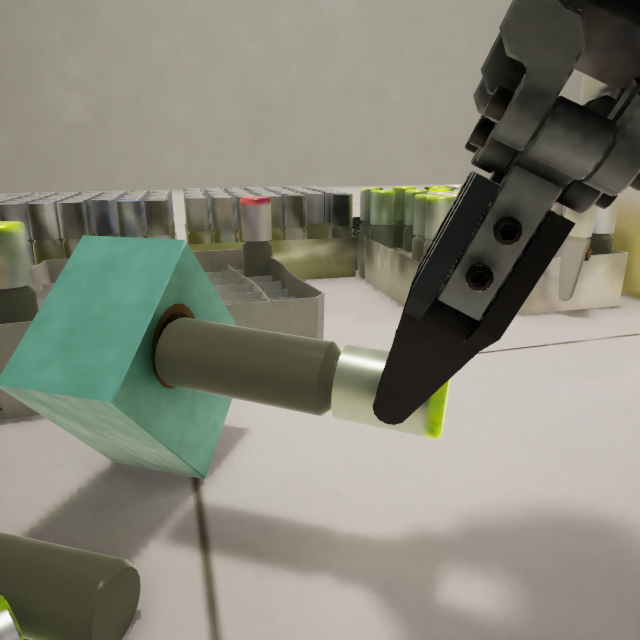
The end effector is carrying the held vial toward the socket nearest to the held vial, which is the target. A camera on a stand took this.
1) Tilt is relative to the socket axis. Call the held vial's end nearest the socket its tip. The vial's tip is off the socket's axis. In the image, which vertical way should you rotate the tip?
Down
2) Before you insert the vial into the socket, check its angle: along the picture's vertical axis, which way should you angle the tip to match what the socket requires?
Down
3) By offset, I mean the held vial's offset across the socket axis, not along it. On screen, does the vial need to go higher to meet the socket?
Yes
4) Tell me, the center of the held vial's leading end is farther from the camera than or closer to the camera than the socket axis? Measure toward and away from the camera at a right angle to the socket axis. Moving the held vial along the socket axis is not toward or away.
Closer
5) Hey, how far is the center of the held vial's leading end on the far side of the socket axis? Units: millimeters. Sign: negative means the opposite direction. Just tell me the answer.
-5.2
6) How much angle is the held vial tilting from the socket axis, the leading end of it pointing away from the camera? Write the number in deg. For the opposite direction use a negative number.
-1
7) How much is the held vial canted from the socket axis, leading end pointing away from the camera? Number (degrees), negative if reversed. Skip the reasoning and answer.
-1
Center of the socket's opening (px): [176, 345]
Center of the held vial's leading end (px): [172, 350]
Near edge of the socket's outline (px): [156, 343]
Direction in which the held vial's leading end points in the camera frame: [-0.95, -0.14, 0.28]
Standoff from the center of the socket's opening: 2.2 mm
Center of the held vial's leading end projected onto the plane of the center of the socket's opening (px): [166, 349]
